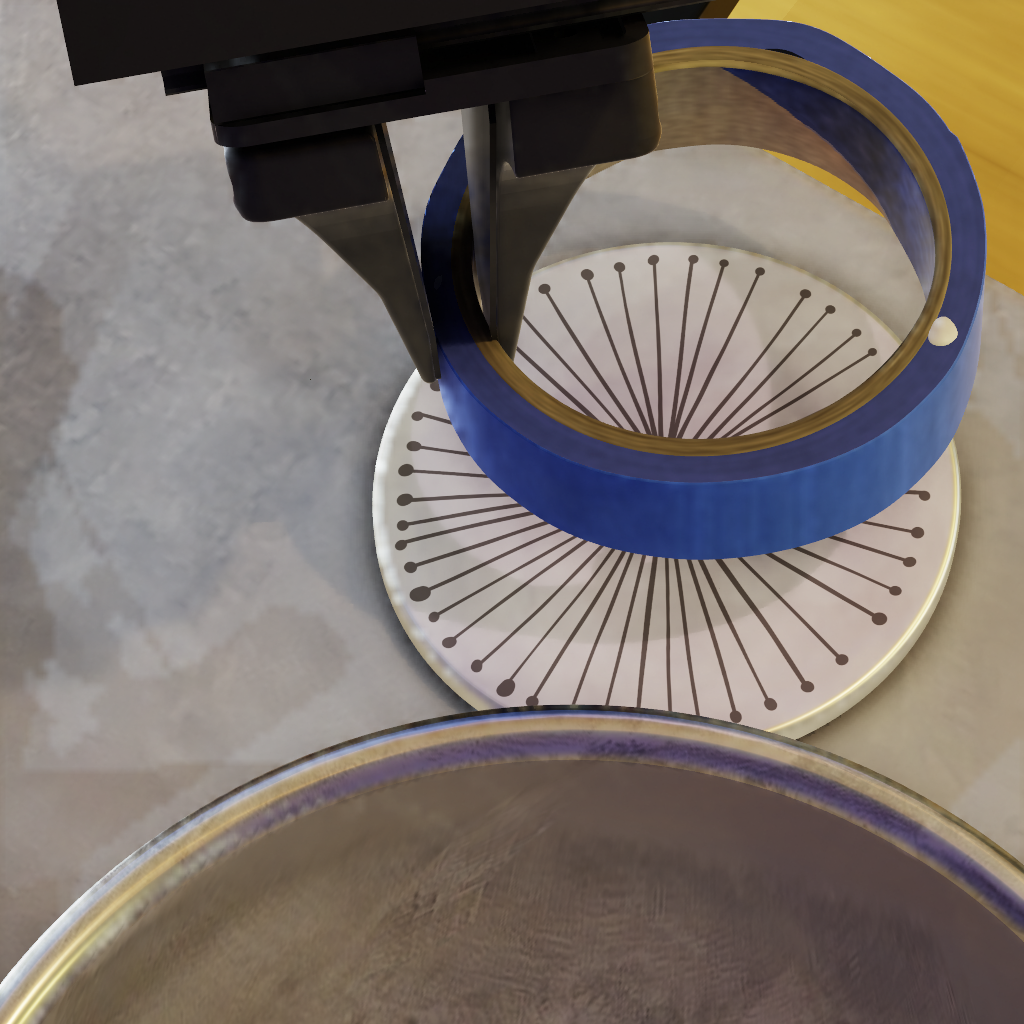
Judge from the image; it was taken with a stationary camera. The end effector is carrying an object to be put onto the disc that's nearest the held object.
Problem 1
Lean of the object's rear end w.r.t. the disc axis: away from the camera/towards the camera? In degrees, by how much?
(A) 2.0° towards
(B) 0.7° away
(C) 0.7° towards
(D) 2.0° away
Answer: D
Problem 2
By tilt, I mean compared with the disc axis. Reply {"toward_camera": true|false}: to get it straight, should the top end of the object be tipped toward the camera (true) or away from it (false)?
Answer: {"toward_camera": true}
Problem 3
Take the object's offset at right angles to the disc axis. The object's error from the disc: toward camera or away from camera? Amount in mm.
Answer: Away from camera, 14 mm.
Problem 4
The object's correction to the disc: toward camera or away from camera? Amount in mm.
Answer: Toward camera, 14 mm.
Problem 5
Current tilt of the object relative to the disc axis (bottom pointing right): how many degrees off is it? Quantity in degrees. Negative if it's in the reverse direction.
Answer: 0.3
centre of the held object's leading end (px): (707, 321)
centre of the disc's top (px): (665, 486)
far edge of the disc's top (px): (655, 238)
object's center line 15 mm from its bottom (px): (705, 271)
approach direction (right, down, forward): [0.06, 0.48, 0.87]
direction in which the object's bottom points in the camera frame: [0.07, 0.51, 0.86]
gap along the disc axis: 32 mm
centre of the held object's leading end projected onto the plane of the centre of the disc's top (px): (710, 416)
